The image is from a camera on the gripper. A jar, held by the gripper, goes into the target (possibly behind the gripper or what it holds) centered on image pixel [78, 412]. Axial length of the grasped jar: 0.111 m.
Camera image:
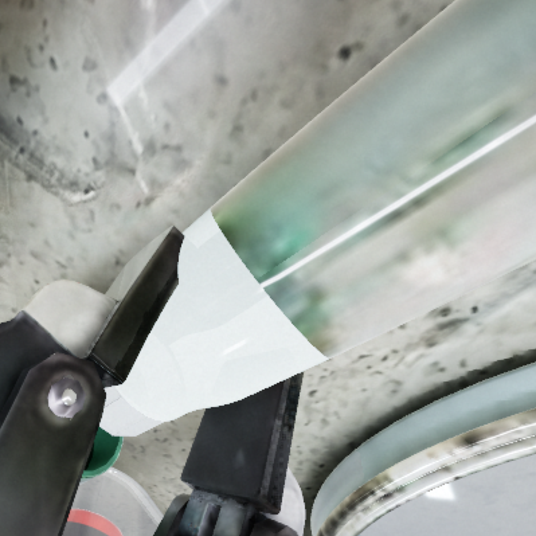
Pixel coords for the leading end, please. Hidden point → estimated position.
[113, 381]

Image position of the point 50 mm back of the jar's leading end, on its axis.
[248, 289]

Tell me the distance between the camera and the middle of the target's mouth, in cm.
10.6 cm

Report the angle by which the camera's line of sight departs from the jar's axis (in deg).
50.3 deg

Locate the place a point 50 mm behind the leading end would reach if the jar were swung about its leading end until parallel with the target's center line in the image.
[246, 285]

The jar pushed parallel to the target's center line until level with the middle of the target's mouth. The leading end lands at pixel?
[82, 403]

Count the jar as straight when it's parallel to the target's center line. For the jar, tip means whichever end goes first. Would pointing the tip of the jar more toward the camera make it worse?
No

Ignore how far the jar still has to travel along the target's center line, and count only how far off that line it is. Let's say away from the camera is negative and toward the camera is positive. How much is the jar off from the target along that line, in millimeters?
-3.7 mm

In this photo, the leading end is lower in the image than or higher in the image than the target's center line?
Higher

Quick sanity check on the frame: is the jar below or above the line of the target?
Above

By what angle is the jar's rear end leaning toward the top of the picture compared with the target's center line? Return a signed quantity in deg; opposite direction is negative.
-1.2

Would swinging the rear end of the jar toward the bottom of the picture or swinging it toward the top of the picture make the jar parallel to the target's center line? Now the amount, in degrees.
Up, 1.2 deg

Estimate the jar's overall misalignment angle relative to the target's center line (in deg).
2.3 deg

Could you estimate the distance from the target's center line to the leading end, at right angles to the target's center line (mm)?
4.1 mm
